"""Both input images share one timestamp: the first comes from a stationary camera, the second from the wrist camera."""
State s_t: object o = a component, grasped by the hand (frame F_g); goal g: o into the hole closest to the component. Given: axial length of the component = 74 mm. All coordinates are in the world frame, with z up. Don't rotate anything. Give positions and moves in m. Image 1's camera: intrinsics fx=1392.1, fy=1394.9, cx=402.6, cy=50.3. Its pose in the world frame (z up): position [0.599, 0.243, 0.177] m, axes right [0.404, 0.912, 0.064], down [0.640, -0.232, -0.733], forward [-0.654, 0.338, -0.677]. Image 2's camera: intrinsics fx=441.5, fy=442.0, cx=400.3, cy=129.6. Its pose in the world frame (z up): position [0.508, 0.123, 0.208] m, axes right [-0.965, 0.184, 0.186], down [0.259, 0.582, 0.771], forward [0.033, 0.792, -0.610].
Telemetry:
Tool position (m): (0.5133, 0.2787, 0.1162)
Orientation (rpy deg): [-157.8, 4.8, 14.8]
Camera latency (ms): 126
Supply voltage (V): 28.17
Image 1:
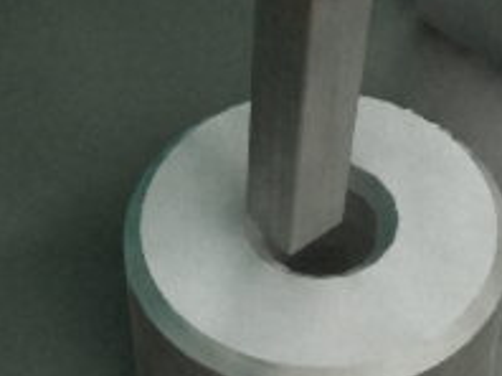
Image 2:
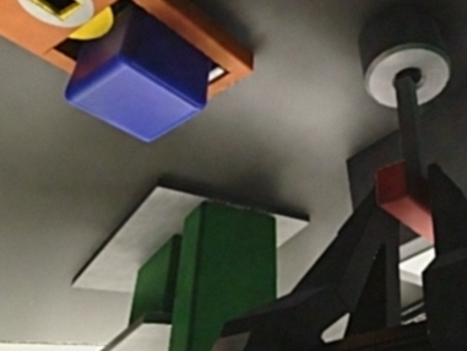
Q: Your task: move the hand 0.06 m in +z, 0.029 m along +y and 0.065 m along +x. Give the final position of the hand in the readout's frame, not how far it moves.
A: (0.5783, 0.3077, 0.1762)

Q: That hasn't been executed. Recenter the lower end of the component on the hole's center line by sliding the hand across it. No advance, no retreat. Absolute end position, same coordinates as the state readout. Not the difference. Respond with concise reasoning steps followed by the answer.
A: Now at (0.5133, 0.2787, 0.1162)
Move by (-0.0024, 0.0041, 0.0000)
x: 0.5133 - 0.0024 = 0.5109
y: 0.2787 + 0.0041 = 0.2828
z: 0.1162 + 0.0000 = 0.1162
Final answer: (0.5109, 0.2828, 0.1162)
